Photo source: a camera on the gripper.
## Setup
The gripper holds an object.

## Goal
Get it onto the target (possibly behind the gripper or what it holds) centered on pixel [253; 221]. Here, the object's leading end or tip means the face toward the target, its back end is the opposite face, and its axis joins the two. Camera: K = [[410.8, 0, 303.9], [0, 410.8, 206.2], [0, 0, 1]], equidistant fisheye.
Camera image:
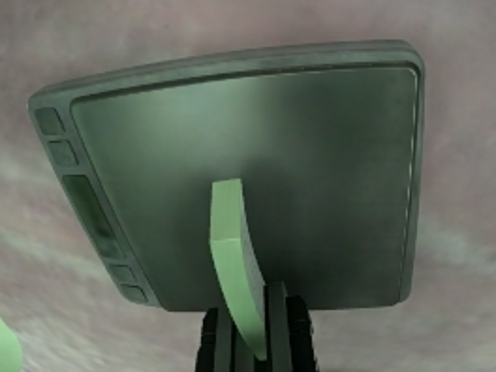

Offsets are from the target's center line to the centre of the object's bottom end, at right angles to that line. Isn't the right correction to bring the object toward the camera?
Yes
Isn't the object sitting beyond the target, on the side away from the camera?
Yes
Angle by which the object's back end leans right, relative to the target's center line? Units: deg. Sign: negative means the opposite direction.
+10
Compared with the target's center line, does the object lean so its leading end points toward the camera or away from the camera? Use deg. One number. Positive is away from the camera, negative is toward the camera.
-8
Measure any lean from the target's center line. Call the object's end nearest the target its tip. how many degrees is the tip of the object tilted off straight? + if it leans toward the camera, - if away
+8°
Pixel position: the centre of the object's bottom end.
(247, 263)
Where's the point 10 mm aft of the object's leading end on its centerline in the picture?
(248, 290)
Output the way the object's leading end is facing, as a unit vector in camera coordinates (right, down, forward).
[-0.11, -0.75, 0.66]
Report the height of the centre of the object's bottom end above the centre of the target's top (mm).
10.1
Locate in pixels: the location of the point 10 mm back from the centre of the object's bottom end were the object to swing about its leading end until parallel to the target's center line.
(243, 287)
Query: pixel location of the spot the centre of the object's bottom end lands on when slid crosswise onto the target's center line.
(249, 243)
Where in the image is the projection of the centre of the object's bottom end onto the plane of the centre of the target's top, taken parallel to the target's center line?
(251, 242)
